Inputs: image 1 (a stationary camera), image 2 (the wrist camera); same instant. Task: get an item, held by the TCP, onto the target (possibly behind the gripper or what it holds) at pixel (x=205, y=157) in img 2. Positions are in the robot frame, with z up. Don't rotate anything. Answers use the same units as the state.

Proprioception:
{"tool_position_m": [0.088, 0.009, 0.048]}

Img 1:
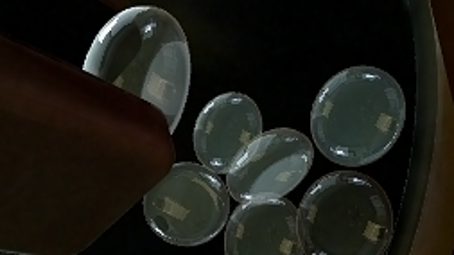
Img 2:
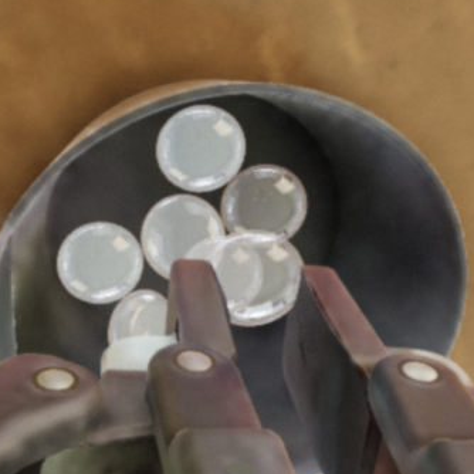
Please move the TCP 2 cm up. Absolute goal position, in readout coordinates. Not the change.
[0.088, 0.009, 0.068]
